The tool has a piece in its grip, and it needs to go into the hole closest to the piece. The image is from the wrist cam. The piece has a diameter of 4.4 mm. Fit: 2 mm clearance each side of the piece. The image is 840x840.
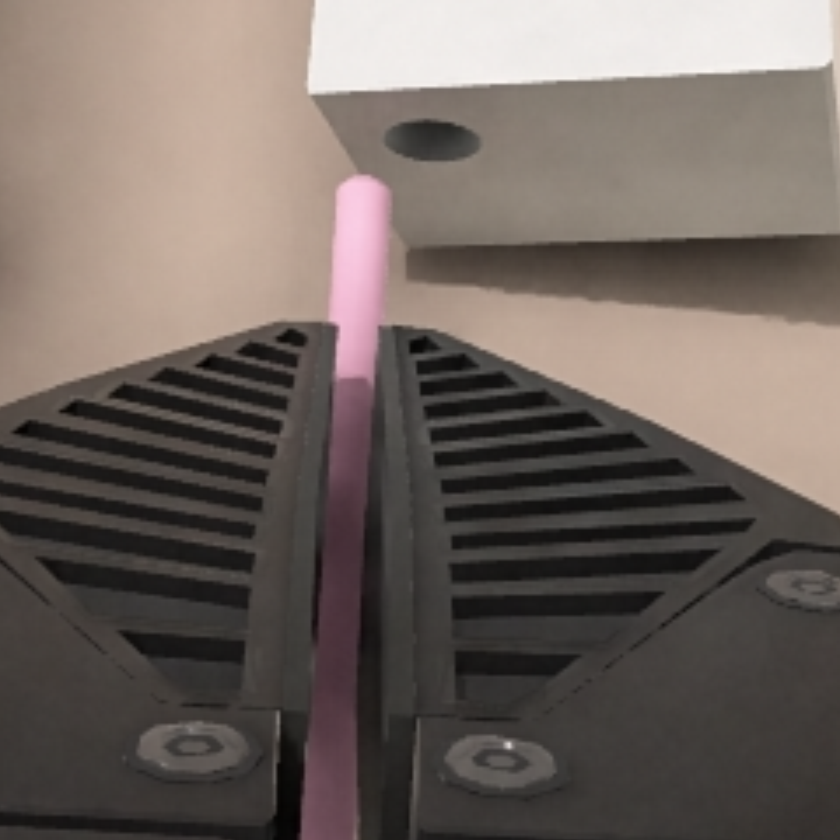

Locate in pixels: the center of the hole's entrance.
(432, 141)
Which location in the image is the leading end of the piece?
(364, 182)
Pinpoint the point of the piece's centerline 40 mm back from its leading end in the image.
(335, 680)
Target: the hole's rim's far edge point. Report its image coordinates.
(430, 161)
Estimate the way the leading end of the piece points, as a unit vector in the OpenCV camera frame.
[0.04, -0.91, 0.42]
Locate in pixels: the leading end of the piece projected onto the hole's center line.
(428, 198)
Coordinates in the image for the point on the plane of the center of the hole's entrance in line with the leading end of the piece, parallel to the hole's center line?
(369, 125)
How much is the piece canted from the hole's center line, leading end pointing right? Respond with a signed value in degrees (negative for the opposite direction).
-1
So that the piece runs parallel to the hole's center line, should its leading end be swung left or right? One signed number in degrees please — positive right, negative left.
1
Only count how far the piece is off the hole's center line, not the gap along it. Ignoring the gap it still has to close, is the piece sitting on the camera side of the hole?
Yes
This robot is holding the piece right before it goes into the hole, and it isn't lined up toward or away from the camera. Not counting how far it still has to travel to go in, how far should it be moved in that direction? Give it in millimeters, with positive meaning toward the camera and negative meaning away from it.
-2.4 mm
